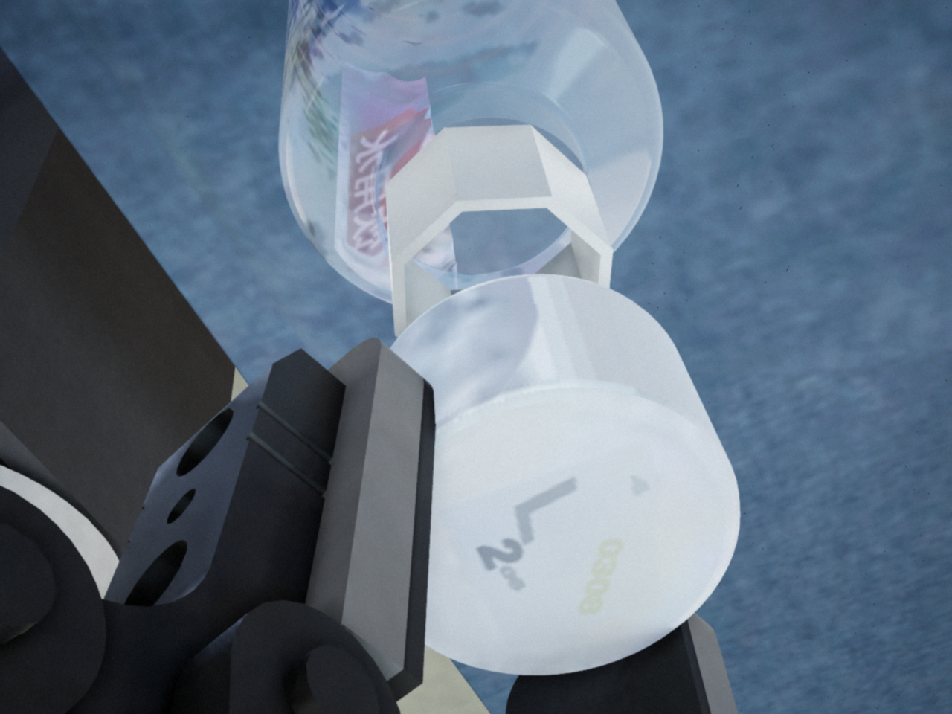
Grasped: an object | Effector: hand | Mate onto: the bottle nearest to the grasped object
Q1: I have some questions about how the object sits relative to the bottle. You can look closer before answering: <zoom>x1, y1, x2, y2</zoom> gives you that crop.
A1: <zoom>200, 100, 780, 680</zoom>
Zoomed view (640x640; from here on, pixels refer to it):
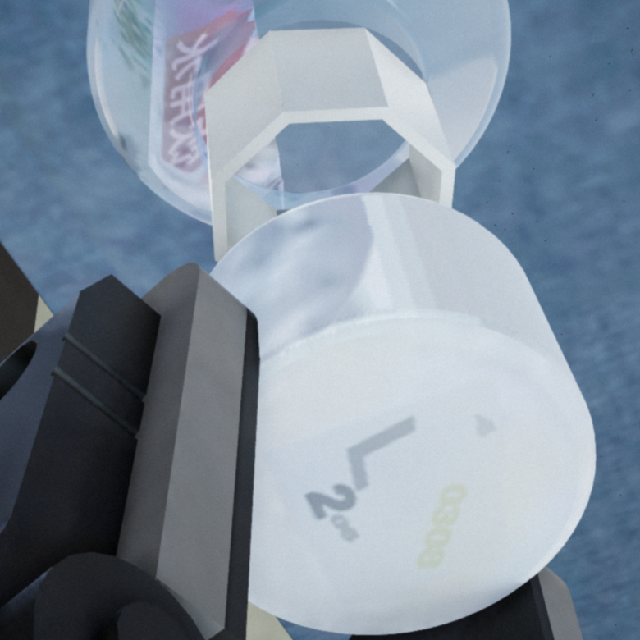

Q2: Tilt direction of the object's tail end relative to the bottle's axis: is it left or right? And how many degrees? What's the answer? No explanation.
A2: right, 1°

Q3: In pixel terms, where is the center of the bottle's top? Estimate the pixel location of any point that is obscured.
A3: (334, 215)

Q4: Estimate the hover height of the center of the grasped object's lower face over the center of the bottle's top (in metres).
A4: 0.0210 m

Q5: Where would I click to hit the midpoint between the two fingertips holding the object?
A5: (303, 534)

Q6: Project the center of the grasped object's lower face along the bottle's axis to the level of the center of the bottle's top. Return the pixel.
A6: (335, 213)

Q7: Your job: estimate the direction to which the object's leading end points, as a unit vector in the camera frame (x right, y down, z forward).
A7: [-0.09, -0.52, 0.85]

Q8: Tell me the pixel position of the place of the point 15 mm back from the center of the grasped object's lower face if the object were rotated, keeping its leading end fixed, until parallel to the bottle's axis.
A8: (381, 460)

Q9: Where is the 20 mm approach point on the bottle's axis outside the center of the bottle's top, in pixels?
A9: (357, 338)

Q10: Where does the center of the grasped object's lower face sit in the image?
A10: (359, 343)

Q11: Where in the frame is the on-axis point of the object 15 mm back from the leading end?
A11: (383, 445)

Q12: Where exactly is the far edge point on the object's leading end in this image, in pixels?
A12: (384, 474)

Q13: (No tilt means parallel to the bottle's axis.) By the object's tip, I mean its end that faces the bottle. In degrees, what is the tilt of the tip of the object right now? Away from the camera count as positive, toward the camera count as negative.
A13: +7°

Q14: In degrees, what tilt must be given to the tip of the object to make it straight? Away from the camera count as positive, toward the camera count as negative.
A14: -7°
